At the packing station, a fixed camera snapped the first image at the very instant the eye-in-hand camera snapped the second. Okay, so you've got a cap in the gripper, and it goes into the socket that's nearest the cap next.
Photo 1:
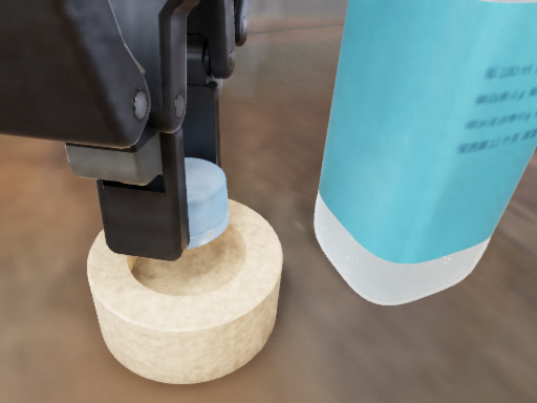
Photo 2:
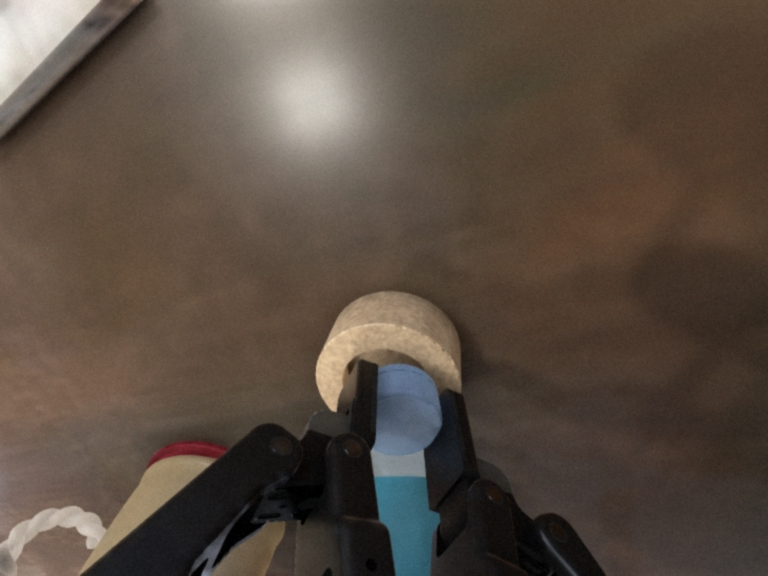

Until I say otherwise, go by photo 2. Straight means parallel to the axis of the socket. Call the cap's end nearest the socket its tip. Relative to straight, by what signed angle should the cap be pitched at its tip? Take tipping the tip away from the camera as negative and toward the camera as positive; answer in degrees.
+4°

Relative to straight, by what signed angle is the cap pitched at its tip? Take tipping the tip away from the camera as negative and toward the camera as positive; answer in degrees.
-4°

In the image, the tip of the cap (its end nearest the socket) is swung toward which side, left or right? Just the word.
left

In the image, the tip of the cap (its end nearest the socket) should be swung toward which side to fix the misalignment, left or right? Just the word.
right

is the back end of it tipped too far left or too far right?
right

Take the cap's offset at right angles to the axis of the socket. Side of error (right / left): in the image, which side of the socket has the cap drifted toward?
Right

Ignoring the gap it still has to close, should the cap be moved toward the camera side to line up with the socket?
No

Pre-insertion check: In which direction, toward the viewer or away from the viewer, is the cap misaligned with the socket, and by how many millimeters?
Toward the viewer, 2.6 mm

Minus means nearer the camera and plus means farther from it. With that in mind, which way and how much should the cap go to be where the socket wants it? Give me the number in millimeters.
+2.6 mm
